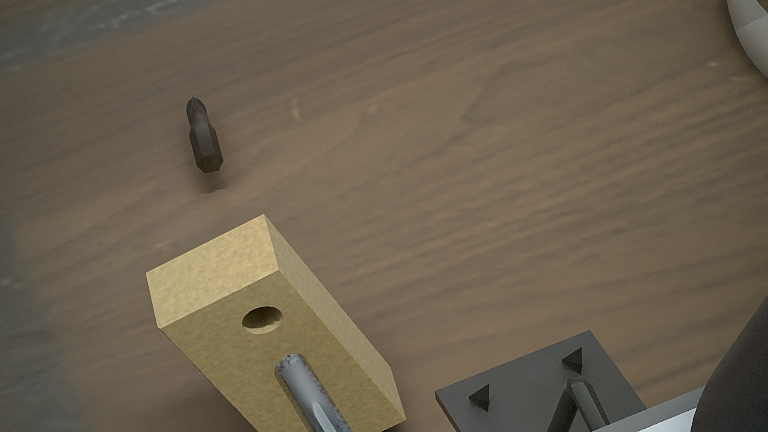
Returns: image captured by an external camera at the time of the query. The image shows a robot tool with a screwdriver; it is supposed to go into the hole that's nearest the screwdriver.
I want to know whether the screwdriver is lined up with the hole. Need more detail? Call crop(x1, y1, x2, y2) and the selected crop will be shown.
crop(140, 172, 400, 432)
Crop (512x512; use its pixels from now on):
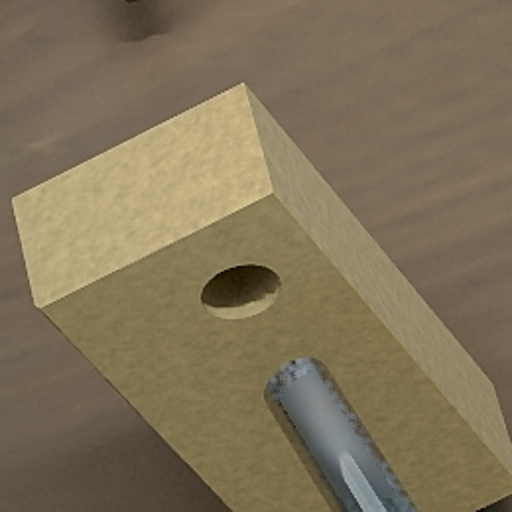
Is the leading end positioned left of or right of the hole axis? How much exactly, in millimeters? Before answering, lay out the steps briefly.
Leading end at [296, 385], hole at [241, 292]
Gap along the axis ≈ 17.2 mm
Pushed straight in, it lands at [267, 275]
Its miss has a component of 29.1 px right
Scale that way ≈ 8.4 px/mm
Offset = 29.1 / 8.4 = 3.5 mm
Answer: right, 3.5 mm
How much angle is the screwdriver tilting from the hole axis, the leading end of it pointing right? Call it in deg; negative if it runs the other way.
-12
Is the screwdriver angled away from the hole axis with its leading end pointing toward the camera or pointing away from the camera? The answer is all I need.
away
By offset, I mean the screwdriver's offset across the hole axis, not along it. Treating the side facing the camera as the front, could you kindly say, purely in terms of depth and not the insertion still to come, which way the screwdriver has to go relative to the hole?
Toward the back
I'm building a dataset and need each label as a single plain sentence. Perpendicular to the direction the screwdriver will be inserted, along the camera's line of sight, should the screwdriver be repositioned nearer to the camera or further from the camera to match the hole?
It should be repositioned further from the camera.
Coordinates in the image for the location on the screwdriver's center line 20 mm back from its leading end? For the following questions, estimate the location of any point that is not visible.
[363, 492]
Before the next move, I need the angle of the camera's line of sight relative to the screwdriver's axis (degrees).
45 degrees
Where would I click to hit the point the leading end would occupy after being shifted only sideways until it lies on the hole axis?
[269, 401]
